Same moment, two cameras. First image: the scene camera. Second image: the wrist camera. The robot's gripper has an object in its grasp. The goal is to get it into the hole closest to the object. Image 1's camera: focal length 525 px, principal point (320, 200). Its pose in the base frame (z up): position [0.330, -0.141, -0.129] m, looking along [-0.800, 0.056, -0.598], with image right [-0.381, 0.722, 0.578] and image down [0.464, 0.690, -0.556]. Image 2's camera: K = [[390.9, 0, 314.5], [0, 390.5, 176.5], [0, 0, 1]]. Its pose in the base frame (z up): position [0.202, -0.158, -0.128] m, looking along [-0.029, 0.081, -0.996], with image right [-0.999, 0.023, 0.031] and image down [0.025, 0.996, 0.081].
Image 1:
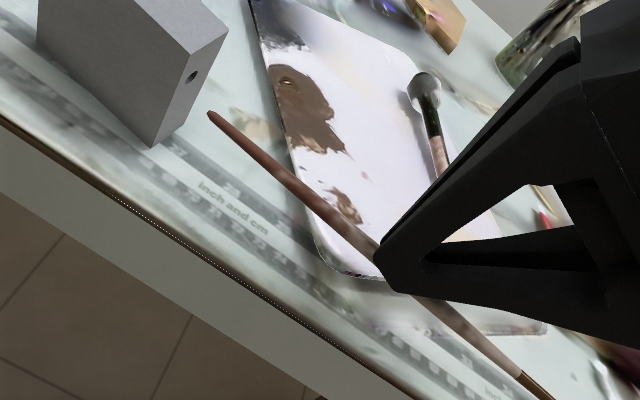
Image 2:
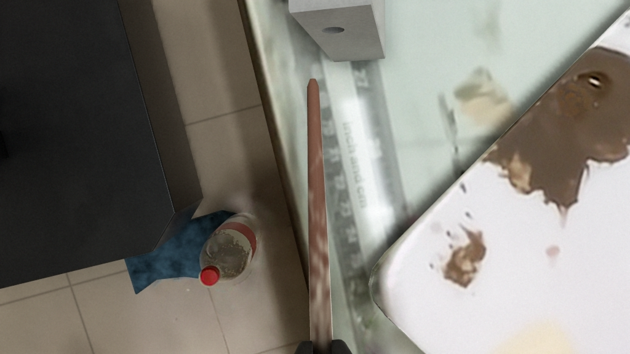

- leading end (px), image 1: (208, 112)
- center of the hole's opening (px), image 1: (191, 77)
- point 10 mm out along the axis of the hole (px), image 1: (214, 99)
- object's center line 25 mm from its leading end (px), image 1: (269, 163)
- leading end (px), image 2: (312, 79)
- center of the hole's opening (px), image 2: (333, 30)
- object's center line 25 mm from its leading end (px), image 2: (316, 174)
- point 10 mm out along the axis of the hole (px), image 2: (333, 69)
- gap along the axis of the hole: 12.0 mm
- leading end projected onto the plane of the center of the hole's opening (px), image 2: (311, 31)
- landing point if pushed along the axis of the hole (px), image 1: (179, 85)

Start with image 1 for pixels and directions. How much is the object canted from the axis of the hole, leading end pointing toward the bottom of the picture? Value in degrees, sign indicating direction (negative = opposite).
3

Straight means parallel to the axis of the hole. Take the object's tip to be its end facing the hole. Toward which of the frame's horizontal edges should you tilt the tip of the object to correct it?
Toward the top edge

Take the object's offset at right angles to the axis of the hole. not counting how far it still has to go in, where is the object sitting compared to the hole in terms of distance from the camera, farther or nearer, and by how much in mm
nearer, 3.7 mm

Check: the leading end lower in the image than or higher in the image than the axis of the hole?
lower

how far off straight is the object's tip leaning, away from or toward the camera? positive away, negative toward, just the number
+2°

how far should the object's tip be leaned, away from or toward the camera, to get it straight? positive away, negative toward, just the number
-2°

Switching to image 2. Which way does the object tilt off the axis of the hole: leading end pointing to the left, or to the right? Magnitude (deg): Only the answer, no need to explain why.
1° left

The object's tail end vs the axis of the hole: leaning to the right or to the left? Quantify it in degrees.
1° right

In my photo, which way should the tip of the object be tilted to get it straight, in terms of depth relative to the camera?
Toward the camera

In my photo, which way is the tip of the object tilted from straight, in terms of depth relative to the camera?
Away from the camera
